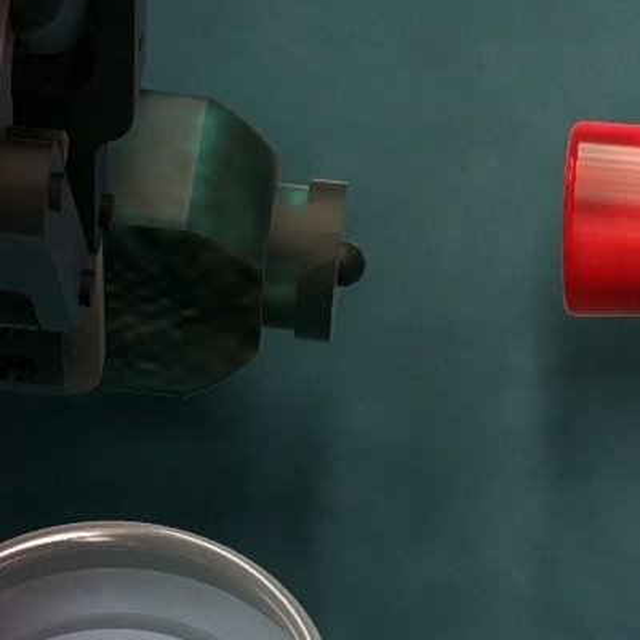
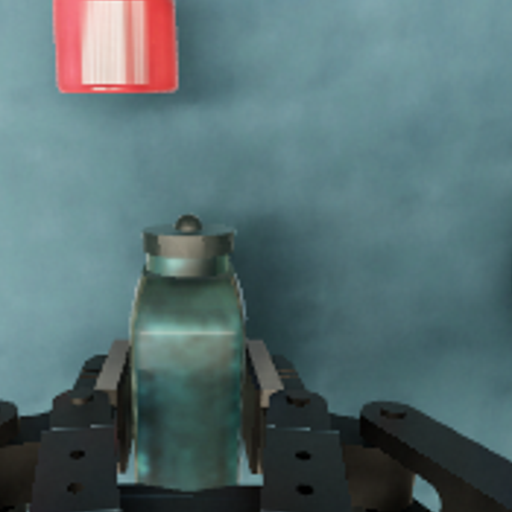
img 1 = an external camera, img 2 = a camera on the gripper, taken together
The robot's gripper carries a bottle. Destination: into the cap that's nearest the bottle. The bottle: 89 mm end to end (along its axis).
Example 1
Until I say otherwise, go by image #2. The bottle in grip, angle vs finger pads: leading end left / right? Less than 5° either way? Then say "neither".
neither

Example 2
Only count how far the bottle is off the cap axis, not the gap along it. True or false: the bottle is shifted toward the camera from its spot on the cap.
True

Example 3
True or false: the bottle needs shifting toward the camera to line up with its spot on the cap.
False

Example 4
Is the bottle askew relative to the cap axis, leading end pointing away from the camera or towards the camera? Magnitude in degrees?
away, 6°

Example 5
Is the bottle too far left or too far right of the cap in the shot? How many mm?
Right, 16 mm
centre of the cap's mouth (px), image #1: (569, 218)
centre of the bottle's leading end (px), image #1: (366, 266)
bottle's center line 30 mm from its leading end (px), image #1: (157, 244)
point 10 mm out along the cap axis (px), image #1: (500, 216)
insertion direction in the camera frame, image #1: [1.00, 0.04, -0.06]
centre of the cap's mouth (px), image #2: (119, 92)
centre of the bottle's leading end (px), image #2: (188, 213)
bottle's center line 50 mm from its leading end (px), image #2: (187, 395)
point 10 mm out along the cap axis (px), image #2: (121, 136)
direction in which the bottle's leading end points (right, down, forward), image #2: [0.00, -0.94, -0.34]
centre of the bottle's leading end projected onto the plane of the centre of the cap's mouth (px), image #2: (188, 91)
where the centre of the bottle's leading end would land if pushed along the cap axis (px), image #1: (559, 274)
